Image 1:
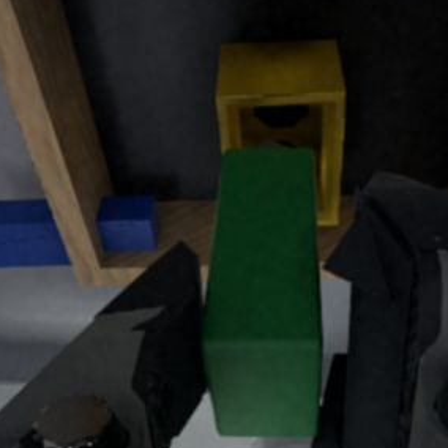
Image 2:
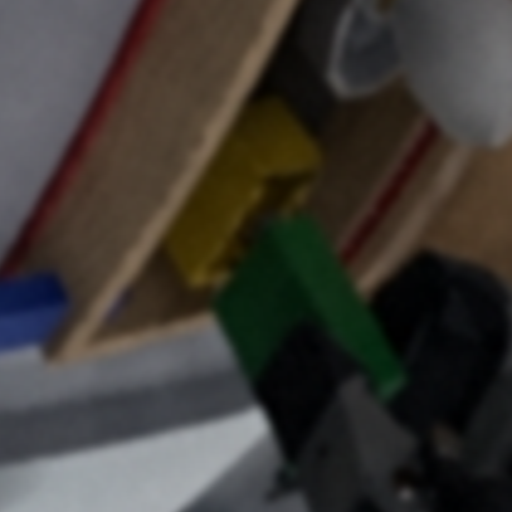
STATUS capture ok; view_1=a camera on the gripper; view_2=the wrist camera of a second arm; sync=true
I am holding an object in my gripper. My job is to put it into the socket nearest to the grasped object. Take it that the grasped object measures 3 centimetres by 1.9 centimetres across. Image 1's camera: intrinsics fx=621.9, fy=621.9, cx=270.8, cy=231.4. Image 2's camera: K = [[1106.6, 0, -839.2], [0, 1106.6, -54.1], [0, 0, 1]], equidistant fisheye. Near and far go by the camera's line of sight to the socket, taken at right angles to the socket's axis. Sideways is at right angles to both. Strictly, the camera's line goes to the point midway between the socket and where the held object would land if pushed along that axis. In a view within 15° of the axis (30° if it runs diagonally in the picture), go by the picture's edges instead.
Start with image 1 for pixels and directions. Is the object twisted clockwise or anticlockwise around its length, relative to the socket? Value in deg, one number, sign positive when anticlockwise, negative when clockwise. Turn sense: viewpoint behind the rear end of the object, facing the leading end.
0

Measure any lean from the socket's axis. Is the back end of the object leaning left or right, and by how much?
Left, 2°

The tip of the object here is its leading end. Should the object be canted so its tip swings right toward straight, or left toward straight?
Left

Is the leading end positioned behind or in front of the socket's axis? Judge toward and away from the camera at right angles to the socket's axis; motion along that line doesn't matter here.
Behind

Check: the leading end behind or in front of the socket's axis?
Behind

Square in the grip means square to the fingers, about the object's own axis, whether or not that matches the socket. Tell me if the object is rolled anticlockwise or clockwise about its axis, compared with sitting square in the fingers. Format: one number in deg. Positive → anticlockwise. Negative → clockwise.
0

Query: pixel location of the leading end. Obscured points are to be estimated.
(270, 177)

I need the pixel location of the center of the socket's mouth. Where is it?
(282, 167)

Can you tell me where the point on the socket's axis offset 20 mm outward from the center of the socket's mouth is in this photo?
(284, 227)

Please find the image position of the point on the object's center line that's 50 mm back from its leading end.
(265, 361)

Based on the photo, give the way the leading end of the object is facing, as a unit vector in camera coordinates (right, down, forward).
[0.02, -0.70, 0.71]

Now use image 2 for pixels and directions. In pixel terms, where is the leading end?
(250, 236)

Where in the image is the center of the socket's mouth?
(259, 226)

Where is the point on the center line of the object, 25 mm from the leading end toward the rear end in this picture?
(296, 316)

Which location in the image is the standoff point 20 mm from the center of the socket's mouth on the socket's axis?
(298, 288)

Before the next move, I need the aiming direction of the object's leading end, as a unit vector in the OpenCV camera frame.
[0.10, -0.58, 0.81]

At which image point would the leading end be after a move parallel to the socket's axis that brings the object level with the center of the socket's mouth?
(248, 233)

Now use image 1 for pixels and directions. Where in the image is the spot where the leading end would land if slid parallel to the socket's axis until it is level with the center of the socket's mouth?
(270, 174)
